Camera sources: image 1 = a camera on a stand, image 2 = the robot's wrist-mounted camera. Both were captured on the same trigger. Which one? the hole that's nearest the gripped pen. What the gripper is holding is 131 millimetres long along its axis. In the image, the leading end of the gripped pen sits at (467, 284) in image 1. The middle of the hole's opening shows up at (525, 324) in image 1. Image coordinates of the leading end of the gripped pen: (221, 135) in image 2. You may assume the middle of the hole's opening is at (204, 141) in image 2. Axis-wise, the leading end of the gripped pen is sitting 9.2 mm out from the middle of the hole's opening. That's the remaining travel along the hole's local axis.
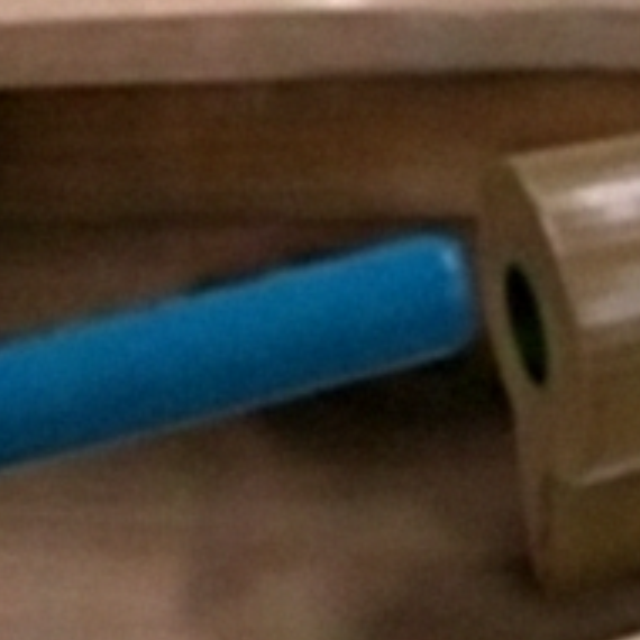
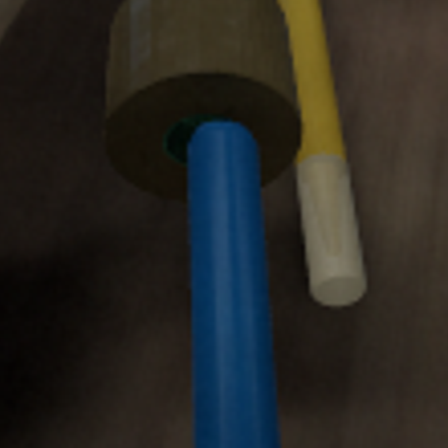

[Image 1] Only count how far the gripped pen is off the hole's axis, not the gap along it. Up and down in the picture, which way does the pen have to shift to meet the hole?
Down
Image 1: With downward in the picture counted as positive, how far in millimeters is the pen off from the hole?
-6.8 mm
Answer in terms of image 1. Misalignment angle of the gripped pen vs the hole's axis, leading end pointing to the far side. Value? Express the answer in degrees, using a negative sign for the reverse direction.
-4
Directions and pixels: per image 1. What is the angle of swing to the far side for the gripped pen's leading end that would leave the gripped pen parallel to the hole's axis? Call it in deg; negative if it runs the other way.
4
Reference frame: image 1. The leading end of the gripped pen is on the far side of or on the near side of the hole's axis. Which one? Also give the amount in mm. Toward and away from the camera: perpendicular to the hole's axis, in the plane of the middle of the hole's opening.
Near side, 10.8 mm
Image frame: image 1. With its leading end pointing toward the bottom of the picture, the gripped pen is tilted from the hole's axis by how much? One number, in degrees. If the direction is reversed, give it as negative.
-3
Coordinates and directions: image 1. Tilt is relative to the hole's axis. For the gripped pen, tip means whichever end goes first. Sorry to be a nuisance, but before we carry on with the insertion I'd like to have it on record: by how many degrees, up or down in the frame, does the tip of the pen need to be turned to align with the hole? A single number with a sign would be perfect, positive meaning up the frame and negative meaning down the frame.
-3°
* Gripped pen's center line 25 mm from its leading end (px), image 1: (277, 334)
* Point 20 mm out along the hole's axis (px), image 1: (386, 355)
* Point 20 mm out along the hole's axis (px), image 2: (207, 212)
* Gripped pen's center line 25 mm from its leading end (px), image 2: (225, 237)
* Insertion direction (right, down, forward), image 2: [-0.08, -0.63, 0.77]
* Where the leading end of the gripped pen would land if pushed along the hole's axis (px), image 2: (219, 104)
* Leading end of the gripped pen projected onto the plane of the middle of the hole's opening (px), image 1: (534, 270)
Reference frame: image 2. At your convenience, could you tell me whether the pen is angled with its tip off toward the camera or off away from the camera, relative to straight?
Toward
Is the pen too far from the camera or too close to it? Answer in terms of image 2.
Too close to the camera, by 12.2 mm.
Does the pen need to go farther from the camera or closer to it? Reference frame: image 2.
Farther from the camera, by 12.2 mm.
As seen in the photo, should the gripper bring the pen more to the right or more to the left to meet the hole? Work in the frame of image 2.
It should bring it more to the left.
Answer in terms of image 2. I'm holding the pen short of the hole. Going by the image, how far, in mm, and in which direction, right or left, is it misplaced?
3.9 mm, right
